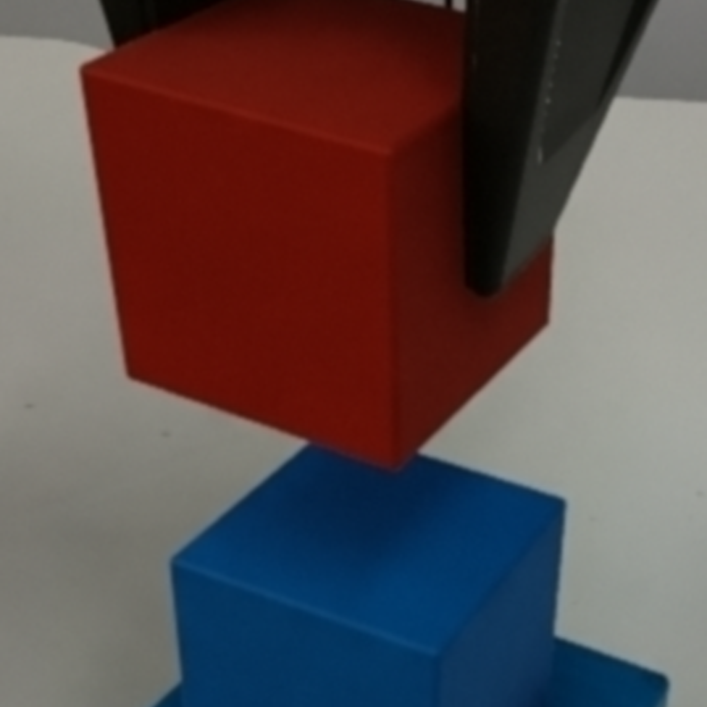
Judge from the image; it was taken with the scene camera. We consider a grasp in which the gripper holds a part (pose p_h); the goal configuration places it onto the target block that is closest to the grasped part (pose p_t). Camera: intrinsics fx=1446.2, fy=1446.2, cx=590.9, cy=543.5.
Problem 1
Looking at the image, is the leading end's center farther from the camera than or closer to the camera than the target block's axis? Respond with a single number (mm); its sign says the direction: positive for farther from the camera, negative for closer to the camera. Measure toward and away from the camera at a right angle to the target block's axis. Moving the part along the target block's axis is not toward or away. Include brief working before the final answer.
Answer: Leading end at [347, 351], target block at [377, 524]
Gap along the axis ≈ 18.4 mm
Pushed straight on, it lands at [349, 514]
Its miss has a component of 10.6 px farther from the camera
Scale that way ≈ 5.59 px/mm
Offset = 10.6 / 5.59 = 1.9 mm
So: 1.9
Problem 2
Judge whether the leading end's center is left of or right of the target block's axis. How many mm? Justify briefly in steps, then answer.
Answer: Leading end at [347, 351], target block at [377, 524]
Gap along the axis ≈ 18.4 mm
Pushed straight on, it lands at [349, 514]
Its miss has a component of 27.9 px left
Scale that way ≈ 10.05 px/mm
Offset = 27.9 / 10.05 = 2.8 mm
So: left, 2.8 mm
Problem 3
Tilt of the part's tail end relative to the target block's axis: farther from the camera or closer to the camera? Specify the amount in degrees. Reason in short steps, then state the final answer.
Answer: Leading end at [347, 351]
20 mm back along its center line: [339, 149]
If it were straight, that would be at [344, 143]
The difference has a component of 5.3 px closer to the camera
At about 4.16 px/mm, that's 5.3 / 4.16 = 1.3 mm
Its tail end leans asin(1.3 / 20) = 4° that way, so its leading end points farther from the camera
So: closer, 4°
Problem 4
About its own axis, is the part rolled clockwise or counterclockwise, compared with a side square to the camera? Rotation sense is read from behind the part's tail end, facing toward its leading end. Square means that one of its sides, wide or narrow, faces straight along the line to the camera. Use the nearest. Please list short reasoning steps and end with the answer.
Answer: Across its leading end, its midline runs from [222, 310] to [480, 394]
Square to the camera, that would run from [191, 354] to [498, 348]
So it's rolled about 34° clockwise
So: clockwise
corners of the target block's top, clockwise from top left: [163, 556], [328, 421], [571, 495], [438, 652]
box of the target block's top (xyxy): [163, 421, 571, 652]
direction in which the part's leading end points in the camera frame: [-0.07, 0.78, 0.62]
